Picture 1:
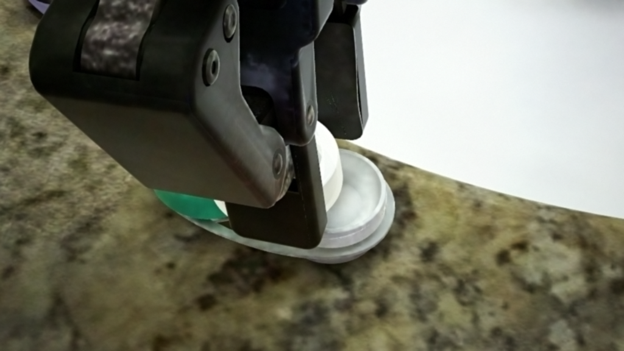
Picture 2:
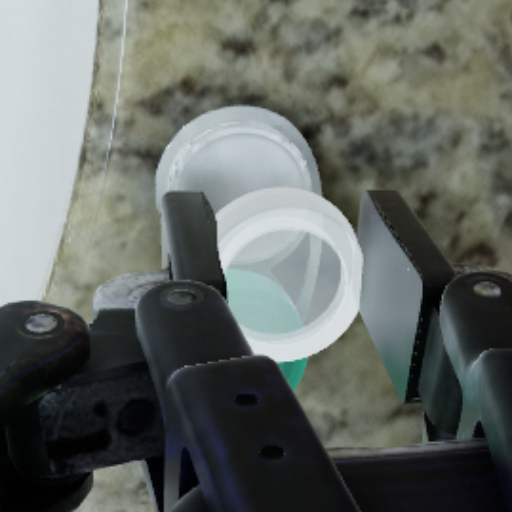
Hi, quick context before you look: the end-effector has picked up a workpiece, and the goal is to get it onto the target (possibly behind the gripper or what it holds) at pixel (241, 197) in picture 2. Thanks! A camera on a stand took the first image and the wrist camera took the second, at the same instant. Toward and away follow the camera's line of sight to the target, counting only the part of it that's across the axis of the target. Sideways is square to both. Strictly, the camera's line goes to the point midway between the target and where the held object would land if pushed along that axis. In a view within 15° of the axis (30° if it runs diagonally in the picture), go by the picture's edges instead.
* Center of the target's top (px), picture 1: (330, 188)
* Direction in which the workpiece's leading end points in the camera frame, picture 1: [0.02, 0.65, 0.76]
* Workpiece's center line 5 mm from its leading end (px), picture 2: (280, 279)
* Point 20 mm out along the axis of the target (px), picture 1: (330, 133)
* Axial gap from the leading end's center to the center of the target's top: 6.5 mm
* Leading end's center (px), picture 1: (276, 179)
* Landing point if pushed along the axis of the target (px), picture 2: (270, 256)
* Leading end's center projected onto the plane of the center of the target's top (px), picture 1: (277, 196)
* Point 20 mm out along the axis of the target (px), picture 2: (258, 234)
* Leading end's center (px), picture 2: (276, 269)
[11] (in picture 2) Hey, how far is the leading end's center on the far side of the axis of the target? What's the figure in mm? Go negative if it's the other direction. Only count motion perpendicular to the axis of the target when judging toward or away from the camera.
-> 13.2
